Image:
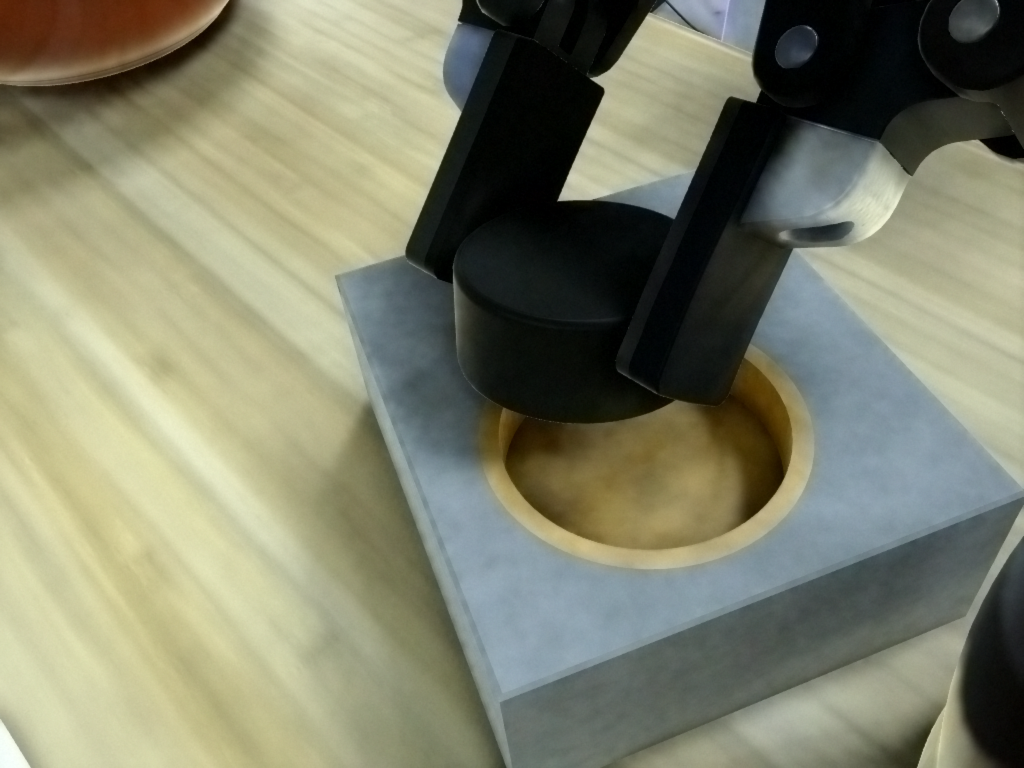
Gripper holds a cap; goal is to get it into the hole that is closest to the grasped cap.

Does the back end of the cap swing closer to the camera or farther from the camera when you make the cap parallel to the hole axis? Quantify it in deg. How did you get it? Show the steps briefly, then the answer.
If it were straight, the cap would be seen about 45° from end-on
It's seen about 56° from end-on
Its back end leans 56 - 45 = 11° farther from the camera, so its bottom points closer to the camera
=> 11° closer

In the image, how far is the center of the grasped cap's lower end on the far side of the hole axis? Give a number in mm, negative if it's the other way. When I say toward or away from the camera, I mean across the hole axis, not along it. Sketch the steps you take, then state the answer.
Bottom at (580, 347), hole at (643, 426)
Gap along the axis ≈ 5.0 mm
Pushed straight in, it lands at (581, 369)
Its miss has a component of 57.7 px farther from the camera
Scale that way ≈ 4.73 px/mm
Offset = 57.7 / 4.73 = 12.2 mm
=> 12.2

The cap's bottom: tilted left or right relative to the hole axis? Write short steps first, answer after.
Bottom at (580, 347)
10 mm back along its center line: (581, 293)
If it were straight, that would be at (579, 300)
The difference has a component of 2.1 px right
At about 6.65 px/mm, that's 2.1 / 6.65 = 0.3 mm
Its back end leans asin(0.3 / 10) = 2° that way, so its bottom points left
=> left

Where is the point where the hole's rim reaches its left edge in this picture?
(498, 427)

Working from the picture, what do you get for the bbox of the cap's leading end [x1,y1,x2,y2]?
[458, 284, 706, 425]

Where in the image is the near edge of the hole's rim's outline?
(647, 549)

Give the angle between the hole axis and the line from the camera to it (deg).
41

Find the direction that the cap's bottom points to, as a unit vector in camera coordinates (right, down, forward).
[0.03, 0.80, 0.59]

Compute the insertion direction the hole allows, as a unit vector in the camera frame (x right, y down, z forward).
[0.08, 0.68, 0.73]
